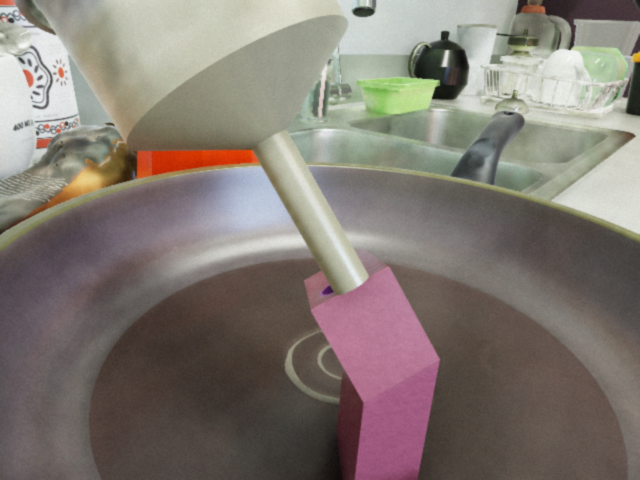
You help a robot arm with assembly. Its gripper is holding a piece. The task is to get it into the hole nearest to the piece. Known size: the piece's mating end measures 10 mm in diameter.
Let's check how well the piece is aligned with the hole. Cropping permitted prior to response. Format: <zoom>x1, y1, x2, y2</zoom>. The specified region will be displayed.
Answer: <zoom>230, 170, 410, 350</zoom>
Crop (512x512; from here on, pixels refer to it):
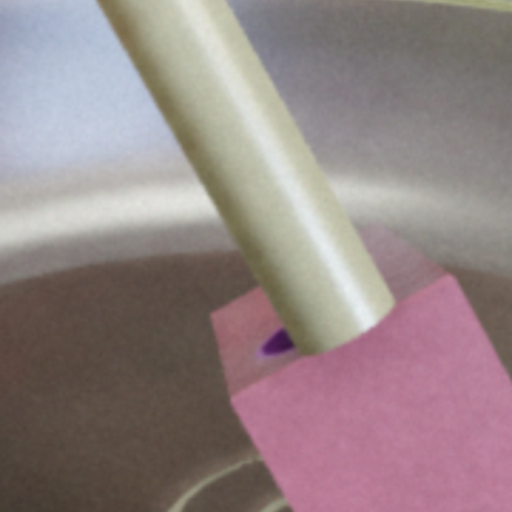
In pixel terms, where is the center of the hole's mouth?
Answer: (314, 322)
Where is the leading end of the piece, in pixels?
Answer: (346, 326)
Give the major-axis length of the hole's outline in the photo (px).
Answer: 119 px
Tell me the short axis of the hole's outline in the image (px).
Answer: 27 px
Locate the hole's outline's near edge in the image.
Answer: (320, 335)
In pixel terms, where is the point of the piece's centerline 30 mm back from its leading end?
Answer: (183, 39)
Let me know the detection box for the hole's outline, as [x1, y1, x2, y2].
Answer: [262, 292, 366, 354]
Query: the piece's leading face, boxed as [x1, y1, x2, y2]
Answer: [299, 298, 394, 356]
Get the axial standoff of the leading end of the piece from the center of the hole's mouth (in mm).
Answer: 0.6 mm
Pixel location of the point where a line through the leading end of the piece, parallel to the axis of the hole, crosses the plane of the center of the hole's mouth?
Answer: (350, 332)
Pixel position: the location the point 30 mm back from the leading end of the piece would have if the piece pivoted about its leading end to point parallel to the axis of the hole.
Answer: (185, 38)
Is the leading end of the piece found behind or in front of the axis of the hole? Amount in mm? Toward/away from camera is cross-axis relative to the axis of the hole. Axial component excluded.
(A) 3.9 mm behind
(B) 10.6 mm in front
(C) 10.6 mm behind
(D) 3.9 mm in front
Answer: B
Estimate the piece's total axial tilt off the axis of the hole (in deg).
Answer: 1°
